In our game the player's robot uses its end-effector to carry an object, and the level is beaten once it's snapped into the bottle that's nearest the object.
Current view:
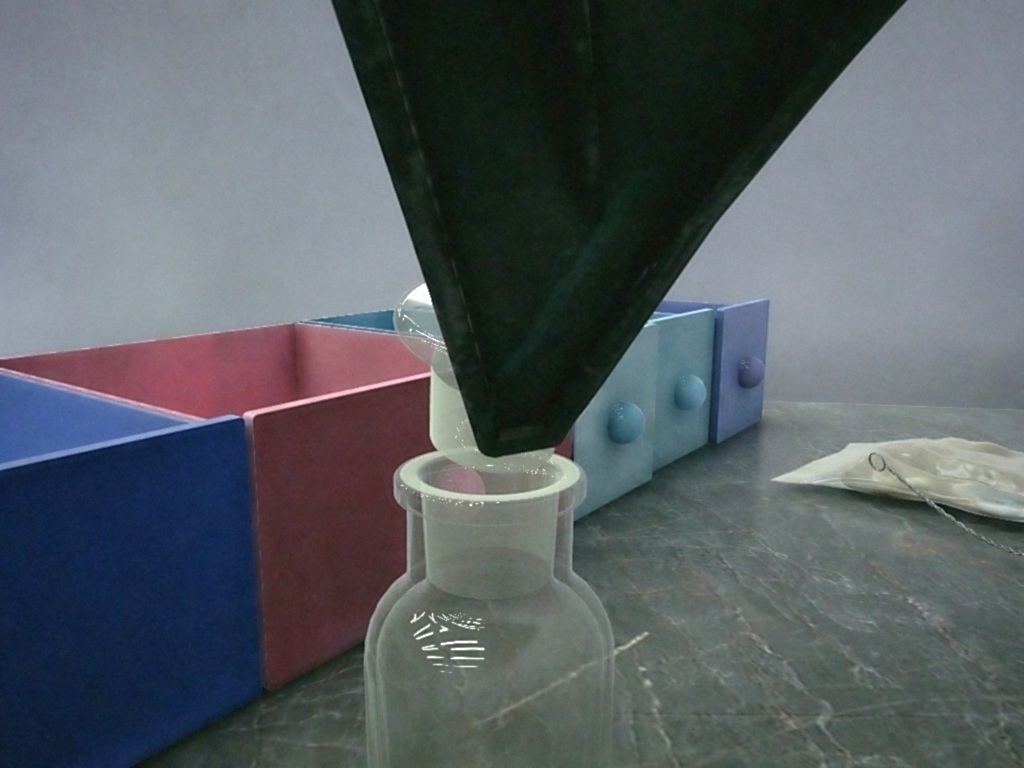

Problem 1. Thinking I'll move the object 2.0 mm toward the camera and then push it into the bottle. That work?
No. Tilt the object's back end 7 degrees left and 17 degrees away from the camera, pivoting on its lower end. Then make that move, and slide it straight in.

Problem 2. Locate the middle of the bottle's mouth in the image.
(490, 471)

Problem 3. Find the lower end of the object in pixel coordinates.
(492, 437)

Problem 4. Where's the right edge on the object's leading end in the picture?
(555, 443)

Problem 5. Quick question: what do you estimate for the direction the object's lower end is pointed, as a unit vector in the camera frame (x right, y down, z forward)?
[-0.14, 0.87, 0.47]

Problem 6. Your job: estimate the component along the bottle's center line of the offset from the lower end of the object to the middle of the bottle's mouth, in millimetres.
5.6 mm

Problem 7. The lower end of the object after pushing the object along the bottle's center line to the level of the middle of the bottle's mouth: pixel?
(492, 467)

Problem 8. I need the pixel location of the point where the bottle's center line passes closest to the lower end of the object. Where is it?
(490, 440)

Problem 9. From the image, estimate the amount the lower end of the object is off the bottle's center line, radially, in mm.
2.0 mm
